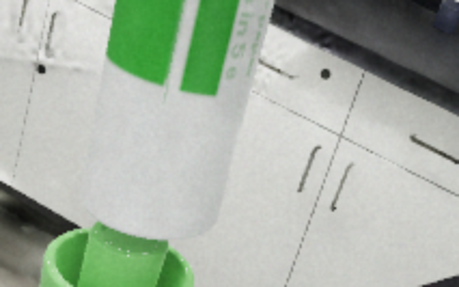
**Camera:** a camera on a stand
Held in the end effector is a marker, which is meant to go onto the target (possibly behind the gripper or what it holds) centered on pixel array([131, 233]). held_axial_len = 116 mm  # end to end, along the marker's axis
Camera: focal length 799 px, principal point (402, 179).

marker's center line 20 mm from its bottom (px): (183, 60)
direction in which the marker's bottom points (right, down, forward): [-0.30, 0.89, 0.34]
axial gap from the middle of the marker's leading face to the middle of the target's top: 3.3 mm
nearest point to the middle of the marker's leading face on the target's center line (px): (137, 211)
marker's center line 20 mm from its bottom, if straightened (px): (191, 64)
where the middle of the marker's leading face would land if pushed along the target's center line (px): (143, 230)

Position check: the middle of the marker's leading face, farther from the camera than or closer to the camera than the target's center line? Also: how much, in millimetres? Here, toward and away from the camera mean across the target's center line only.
farther, 1.5 mm

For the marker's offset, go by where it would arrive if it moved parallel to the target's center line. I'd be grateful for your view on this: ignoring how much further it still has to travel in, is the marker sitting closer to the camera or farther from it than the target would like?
farther

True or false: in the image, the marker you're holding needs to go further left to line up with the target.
True

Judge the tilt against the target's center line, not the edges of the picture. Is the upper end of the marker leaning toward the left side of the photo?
Yes

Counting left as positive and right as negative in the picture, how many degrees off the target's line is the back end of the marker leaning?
3°

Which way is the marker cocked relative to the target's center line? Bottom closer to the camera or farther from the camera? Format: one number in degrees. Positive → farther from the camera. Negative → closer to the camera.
-2

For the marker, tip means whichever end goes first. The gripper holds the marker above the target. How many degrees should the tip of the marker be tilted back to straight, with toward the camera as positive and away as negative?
-2°
